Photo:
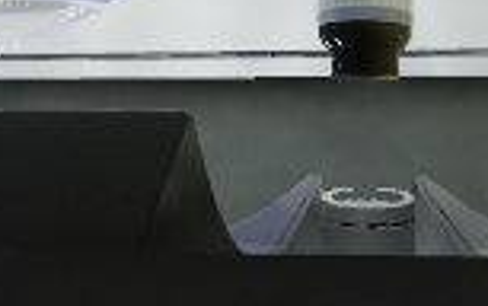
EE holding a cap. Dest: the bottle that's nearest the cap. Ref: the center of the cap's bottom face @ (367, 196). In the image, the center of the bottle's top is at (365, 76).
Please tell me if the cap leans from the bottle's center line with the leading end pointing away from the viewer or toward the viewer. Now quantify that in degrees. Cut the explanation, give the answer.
Toward, 9°
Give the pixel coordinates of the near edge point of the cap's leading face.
(367, 207)
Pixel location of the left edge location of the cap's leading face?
(320, 195)
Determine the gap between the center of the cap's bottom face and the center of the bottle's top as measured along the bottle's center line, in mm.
24.4 mm
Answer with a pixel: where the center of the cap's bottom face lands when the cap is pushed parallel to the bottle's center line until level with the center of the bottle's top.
(367, 77)
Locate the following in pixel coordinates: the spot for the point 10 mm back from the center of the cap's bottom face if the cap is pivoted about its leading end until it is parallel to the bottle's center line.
(367, 251)
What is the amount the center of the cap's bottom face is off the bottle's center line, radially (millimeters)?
2.6 mm
